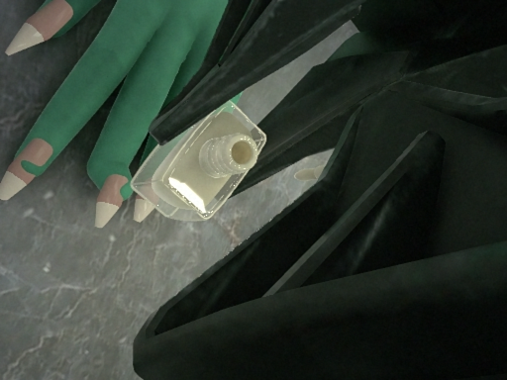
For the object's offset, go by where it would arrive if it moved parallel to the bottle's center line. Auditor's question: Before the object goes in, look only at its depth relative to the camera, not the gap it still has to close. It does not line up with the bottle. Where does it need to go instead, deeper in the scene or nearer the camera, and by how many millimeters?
Nearer the camera, 9 mm
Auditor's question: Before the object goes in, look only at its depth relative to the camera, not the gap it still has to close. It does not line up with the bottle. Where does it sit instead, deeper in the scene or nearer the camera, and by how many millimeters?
Deeper in the scene, 9 mm
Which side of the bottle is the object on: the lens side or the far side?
the far side
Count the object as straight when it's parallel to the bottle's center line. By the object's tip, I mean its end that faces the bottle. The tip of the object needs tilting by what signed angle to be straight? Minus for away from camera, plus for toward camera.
+4°
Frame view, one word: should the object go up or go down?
up
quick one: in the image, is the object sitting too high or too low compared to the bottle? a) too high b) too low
b
